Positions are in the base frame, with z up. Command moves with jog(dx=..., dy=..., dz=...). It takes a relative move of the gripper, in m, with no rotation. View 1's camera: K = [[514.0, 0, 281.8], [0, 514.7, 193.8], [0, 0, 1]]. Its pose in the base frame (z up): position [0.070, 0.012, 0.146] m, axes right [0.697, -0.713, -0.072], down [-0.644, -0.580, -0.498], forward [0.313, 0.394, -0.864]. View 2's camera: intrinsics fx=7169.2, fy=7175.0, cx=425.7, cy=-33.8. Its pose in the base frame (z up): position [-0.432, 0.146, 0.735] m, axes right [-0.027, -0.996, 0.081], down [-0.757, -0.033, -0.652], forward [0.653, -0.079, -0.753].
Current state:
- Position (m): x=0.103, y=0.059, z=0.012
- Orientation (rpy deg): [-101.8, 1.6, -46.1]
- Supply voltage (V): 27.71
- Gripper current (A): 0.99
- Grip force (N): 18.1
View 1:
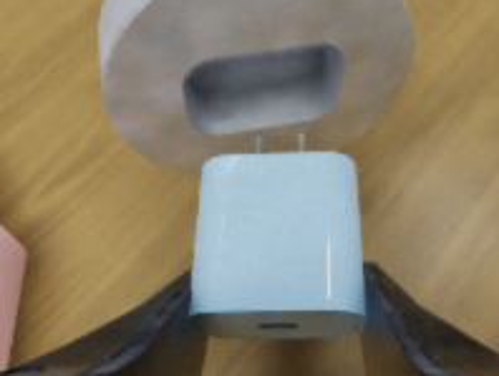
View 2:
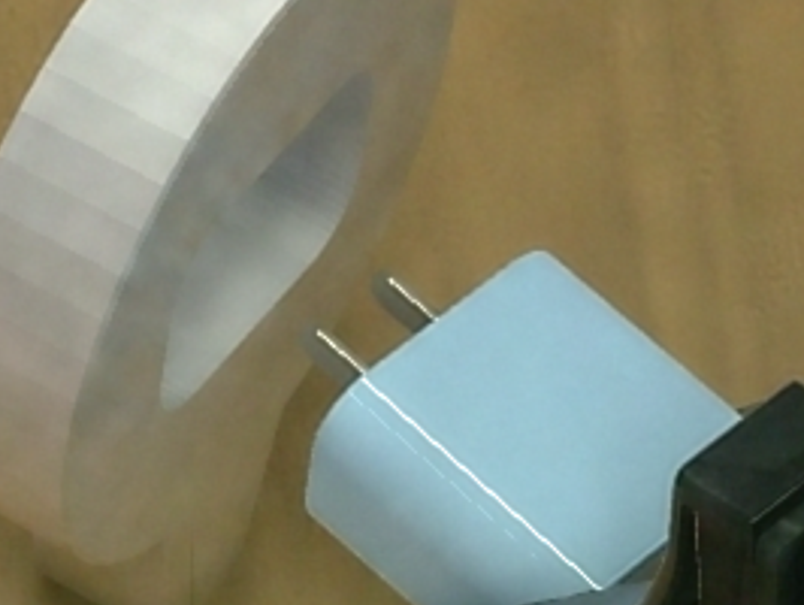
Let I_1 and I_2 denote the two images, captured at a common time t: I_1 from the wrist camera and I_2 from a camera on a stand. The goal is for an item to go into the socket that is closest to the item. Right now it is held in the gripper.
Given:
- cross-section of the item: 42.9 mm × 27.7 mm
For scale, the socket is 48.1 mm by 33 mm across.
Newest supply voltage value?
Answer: 27.71 V
